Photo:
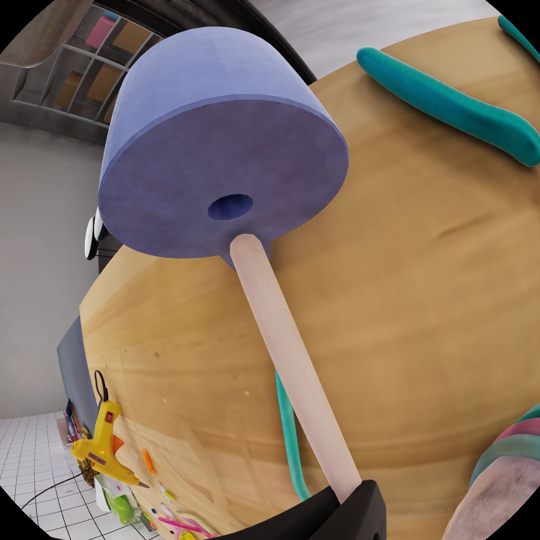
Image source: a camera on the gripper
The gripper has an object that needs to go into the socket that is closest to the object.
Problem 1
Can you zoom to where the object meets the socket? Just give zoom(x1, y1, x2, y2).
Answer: zoom(140, 170, 330, 360)
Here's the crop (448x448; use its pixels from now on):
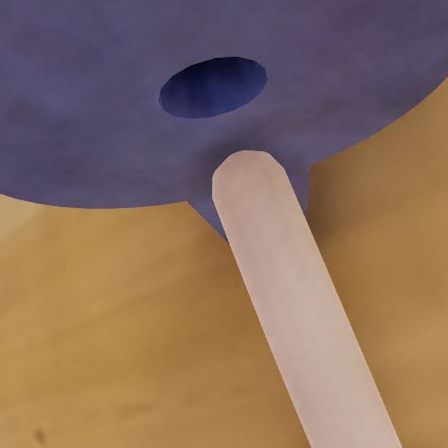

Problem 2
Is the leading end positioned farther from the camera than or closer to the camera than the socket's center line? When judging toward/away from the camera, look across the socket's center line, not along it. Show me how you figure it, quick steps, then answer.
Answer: Leading end at (237, 157), socket at (213, 89)
Gap along the axis ≈ 2.9 mm
Pushed straight in, it lands at (231, 132)
Its miss has a component of 46.0 px farther from the camera
Scale that way ≈ 5.01 px/mm
Offset = 46.0 / 5.01 = 9.2 mm
Answer: farther

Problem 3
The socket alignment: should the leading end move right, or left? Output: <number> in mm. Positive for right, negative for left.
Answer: -0.6

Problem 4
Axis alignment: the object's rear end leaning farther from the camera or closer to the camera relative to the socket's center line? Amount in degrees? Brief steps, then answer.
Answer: Leading end at (237, 157)
20 mm back along its center line: (315, 344)
If it were straight, that would be at (291, 352)
The difference has a component of 0.1 px farther from the camera
At about 0.71 px/mm, that's 0.1 / 0.71 = 0.1 mm
Its rear end leans asin(0.1 / 20) = 0° that way
Answer: 0°

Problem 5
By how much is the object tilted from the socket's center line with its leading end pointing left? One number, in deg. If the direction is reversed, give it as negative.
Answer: 7

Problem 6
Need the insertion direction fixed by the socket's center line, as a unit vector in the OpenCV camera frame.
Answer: [-0.28, -0.93, 0.25]

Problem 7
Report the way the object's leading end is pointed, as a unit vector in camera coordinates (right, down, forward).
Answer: [-0.39, -0.89, 0.23]
